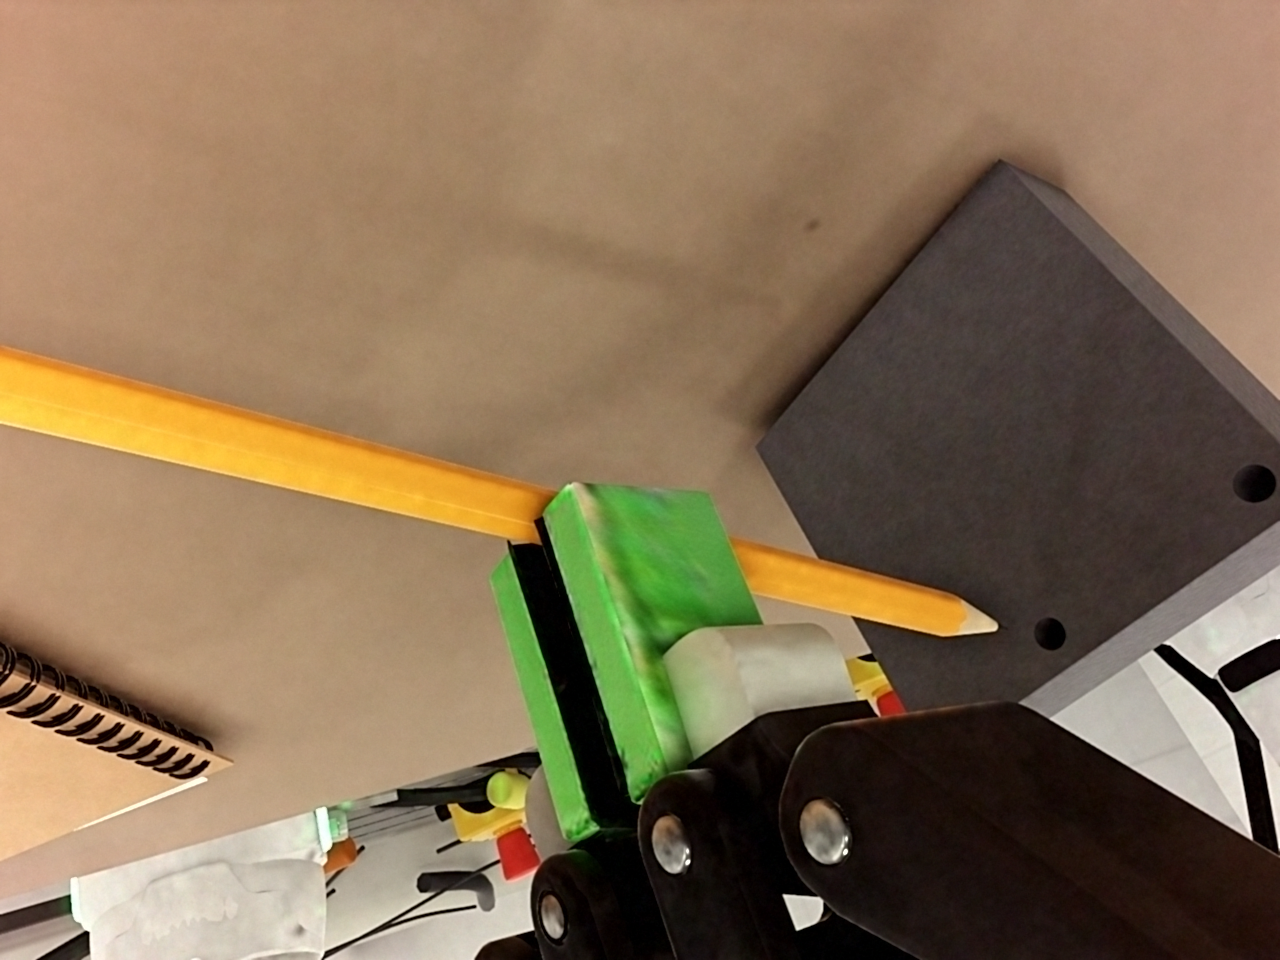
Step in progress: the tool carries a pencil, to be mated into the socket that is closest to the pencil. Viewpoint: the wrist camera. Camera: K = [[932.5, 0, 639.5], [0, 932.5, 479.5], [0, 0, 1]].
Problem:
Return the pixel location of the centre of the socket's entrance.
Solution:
(1049, 633)
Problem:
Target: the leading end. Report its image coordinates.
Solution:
(1008, 629)
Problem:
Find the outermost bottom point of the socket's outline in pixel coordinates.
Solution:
(1052, 650)
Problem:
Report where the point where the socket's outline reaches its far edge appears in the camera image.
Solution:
(1034, 634)
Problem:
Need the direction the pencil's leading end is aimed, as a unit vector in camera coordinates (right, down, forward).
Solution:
[0.84, 0.24, 0.49]
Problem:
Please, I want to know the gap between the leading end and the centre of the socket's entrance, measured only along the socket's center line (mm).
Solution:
7.3 mm
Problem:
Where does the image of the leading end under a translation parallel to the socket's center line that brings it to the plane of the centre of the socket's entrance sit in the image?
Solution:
(1029, 628)
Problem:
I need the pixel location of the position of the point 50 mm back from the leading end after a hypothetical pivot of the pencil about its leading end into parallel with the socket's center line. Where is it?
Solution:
(819, 640)
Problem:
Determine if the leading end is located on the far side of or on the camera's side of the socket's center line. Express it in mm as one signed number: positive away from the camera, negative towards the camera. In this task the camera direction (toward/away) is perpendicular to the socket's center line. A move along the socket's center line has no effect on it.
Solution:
3.6
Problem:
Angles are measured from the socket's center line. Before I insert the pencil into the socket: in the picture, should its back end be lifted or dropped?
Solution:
Dropped
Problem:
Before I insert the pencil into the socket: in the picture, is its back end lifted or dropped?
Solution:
Lifted
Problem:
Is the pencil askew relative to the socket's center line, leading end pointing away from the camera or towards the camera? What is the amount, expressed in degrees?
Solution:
towards, 5°
